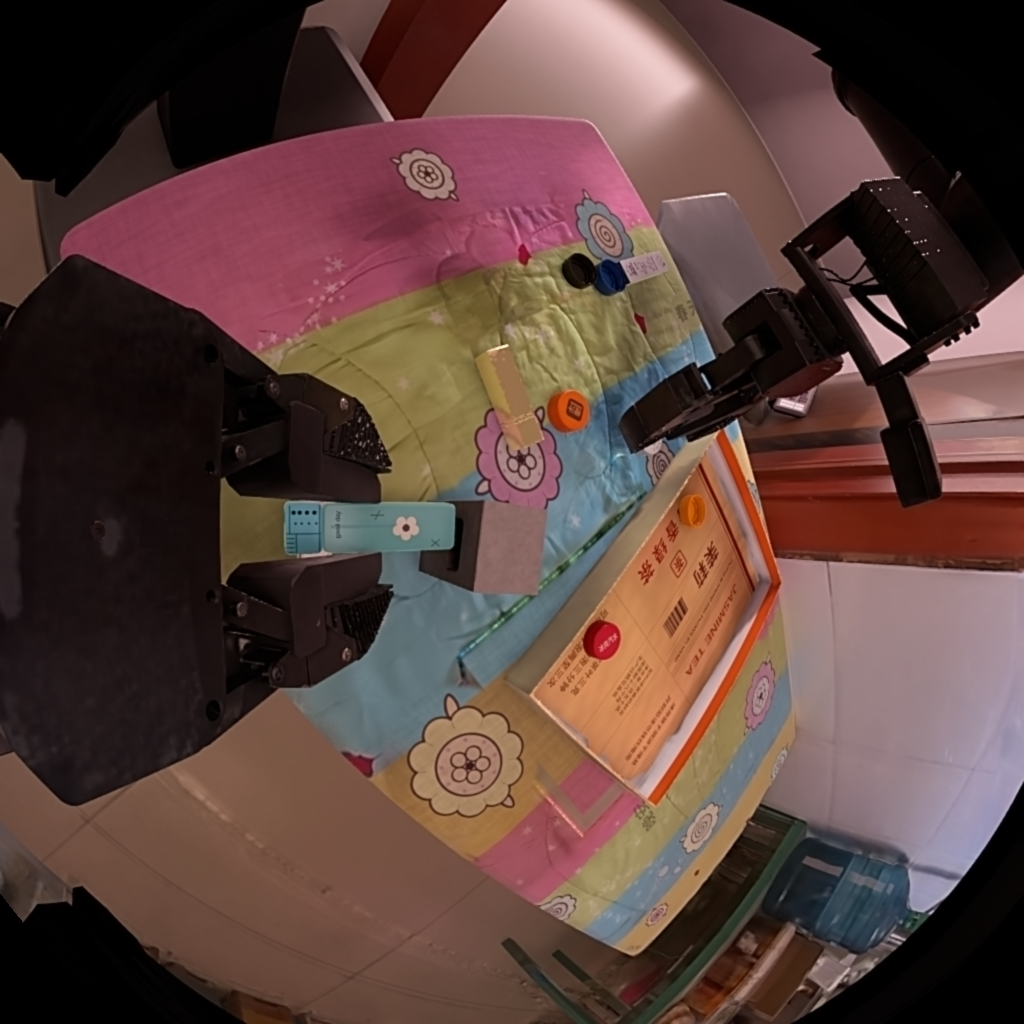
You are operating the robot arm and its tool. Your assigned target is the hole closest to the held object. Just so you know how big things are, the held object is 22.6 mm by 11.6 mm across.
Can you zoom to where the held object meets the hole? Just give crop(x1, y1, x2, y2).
crop(310, 410, 520, 620)
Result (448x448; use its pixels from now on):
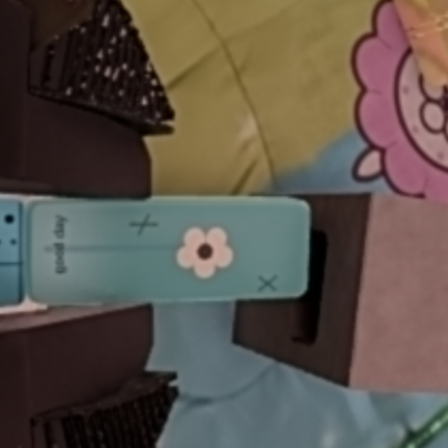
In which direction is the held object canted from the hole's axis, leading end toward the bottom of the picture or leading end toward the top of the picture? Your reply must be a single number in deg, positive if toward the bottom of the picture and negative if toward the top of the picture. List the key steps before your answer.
Leading end at (302, 246)
50 mm back along its center line: (92, 249)
If it were straight, that would be at (94, 219)
The difference has a component of 29.7 px toward the bottom of the picture
At about 4.67 px/mm, that's 29.7 / 4.67 = 6.4 mm
Its rear end leans asin(6.4 / 50) = 7° that way, so its leading end points toward the top of the picture
Answer: -7
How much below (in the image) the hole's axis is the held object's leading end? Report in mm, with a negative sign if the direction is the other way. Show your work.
Leading end at (302, 246), hole at (307, 287)
Gap along the axis ≈ 3.5 mm
Pushed straight in, it lands at (316, 248)
Its miss has a component of 39.5 px toward the top of the picture
Scale that way ≈ 4.21 px/mm
Offset = 39.5 / 4.21 = 9.4 mm
Answer: -9.4
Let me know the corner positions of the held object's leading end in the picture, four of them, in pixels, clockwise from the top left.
(295, 198), (314, 202), (310, 296), (292, 288)
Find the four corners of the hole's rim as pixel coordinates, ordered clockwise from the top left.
(300, 228), (329, 230), (315, 349), (287, 339)
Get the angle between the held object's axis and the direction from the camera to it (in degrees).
66
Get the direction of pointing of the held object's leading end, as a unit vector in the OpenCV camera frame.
[0.85, 0.00, 0.53]
